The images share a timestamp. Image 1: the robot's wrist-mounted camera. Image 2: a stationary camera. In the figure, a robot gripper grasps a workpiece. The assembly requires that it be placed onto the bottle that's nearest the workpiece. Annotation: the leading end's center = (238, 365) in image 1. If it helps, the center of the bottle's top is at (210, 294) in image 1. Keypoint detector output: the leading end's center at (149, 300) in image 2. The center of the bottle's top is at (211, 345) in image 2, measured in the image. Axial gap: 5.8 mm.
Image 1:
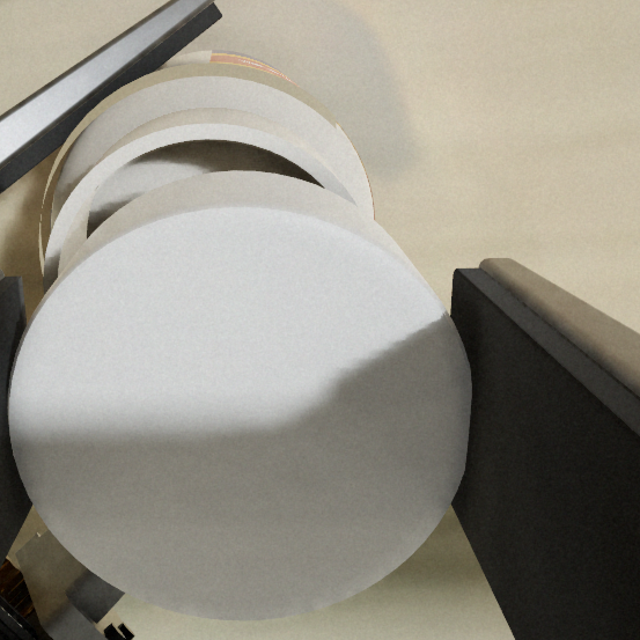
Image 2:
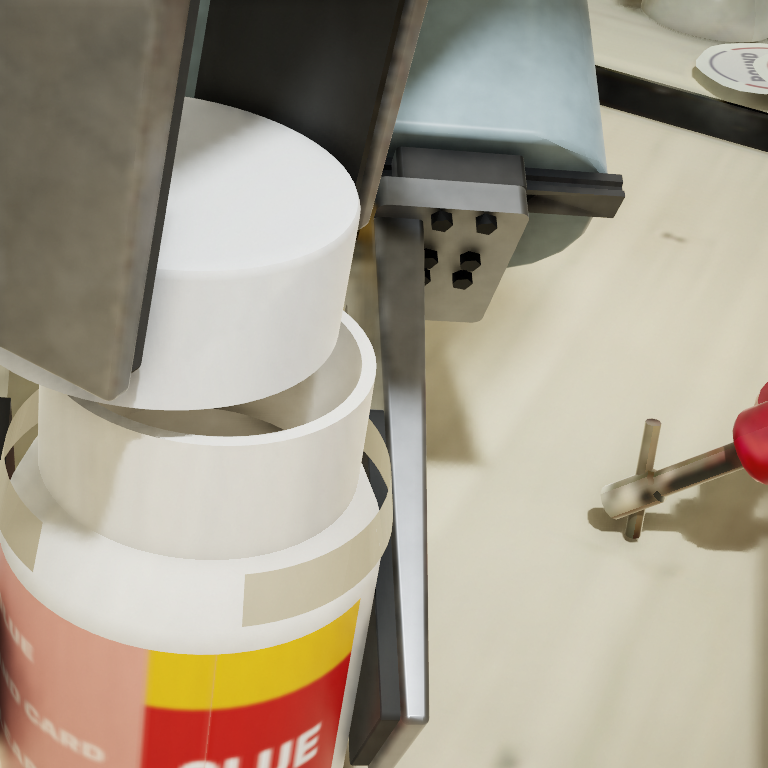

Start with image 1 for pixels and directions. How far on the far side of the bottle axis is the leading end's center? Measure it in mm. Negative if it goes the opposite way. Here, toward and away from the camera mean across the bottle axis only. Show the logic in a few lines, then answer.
Image 1: leading end at (238, 365), bottle at (210, 294)
Image 2: leading end at (149, 300), bottle at (211, 345)
Let g be the gap along the axis, d the offset away from image 1's camera, and s the offset to the right in image 1
s ≈ 4.0 mm
In image 1 it looks 9.3 mm out along the axis: 0.34 g + 0.94 d - 0.05 s = 9.3
In image 2 it looks 5.4 mm out along the axis: 0.85 g + 0.28 d - 0.45 s = 5.4
Solving: g = 5.8 mm, d = 8.0 mm
=> +8.0
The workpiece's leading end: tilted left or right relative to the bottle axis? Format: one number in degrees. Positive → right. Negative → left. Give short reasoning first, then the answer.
Leading end at (238, 365)
10 mm back along its center line: (238, 397)
If it were straight, that would be at (239, 399)
The difference has a component of 1.1 px left
At about 8.13 px/mm, that's 1.1 / 8.13 = 0.1 mm
Its tail end leans asin(0.1 / 10) = 1° that way, so its leading end points right
=> +1
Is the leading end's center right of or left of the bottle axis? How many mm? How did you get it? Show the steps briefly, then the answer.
Leading end at (238, 365), bottle at (210, 294)
Gap along the axis ≈ 5.8 mm
Pushed straight on, it lands at (237, 347)
Its miss has a component of 28.2 px right
Scale that way ≈ 7.12 px/mm
Offset = 28.2 / 7.12 = 4.0 mm
=> 4.0 mm right
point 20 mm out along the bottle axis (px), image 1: (206, 354)
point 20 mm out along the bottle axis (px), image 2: (223, 217)
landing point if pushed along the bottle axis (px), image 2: (147, 336)
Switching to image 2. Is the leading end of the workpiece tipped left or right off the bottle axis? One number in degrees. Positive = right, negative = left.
-2
